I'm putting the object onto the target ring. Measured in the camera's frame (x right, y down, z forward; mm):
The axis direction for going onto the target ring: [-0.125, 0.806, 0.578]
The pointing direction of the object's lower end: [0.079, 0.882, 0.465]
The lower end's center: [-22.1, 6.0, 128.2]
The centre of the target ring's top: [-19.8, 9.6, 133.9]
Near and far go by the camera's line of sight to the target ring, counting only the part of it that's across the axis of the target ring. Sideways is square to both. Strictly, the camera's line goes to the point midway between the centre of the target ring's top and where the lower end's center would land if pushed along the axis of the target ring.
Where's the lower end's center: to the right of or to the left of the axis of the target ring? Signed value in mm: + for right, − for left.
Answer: -3
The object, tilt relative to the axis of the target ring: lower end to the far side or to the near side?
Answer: near side
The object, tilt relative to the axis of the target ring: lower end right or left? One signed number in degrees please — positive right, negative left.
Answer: 11
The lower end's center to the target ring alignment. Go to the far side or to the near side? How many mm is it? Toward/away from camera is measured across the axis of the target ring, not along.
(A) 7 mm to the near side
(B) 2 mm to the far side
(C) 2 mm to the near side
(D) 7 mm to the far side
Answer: B
